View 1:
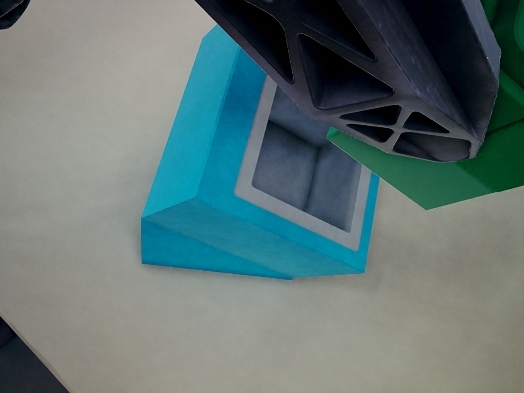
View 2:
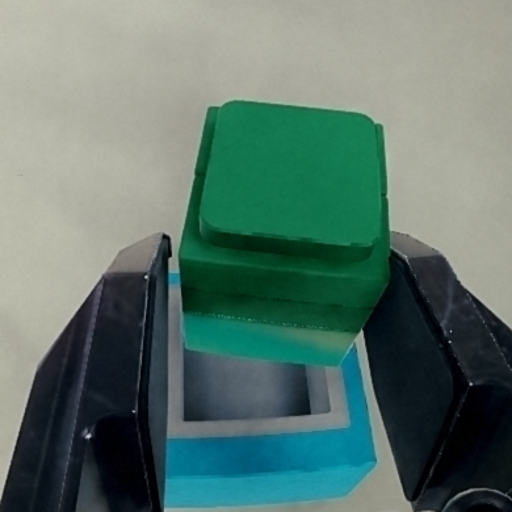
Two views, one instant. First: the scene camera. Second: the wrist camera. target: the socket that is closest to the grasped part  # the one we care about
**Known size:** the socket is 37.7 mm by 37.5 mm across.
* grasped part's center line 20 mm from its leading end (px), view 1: [464, 89]
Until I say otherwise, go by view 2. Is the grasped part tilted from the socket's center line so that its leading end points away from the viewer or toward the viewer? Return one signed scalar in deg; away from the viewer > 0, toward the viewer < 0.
7
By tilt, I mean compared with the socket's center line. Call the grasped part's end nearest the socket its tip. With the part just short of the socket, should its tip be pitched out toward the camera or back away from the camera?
Out toward the camera
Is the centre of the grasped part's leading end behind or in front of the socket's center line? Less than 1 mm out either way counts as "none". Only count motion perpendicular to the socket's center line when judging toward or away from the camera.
in front
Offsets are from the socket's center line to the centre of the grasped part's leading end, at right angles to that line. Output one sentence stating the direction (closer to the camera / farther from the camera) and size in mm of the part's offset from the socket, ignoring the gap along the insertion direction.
The part is 1.5 mm closer to the camera.
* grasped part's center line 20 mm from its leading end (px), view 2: [280, 243]
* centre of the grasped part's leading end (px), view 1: [396, 123]
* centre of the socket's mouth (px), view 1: [315, 154]
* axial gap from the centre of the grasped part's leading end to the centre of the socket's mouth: 33.4 mm
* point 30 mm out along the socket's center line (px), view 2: [260, 292]
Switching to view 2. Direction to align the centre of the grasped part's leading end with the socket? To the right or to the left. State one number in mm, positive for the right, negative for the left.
-2.2
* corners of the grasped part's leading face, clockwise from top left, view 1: [367, 38], [456, 111], [427, 212], [325, 138]
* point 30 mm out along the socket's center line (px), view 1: [392, 125]
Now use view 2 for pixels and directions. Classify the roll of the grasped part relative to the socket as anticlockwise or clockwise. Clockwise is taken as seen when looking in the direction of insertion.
clockwise
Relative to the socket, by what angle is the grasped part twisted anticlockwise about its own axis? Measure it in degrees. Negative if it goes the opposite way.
-11
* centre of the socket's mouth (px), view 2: [252, 353]
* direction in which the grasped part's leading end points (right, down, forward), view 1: [-0.45, 0.22, 0.86]
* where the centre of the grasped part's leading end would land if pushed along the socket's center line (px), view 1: [309, 156]
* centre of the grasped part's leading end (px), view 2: [270, 291]
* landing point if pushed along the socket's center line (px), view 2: [259, 359]
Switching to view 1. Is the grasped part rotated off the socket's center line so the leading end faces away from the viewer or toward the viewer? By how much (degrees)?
away, 5°
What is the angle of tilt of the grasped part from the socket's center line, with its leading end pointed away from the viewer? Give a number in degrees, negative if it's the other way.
5
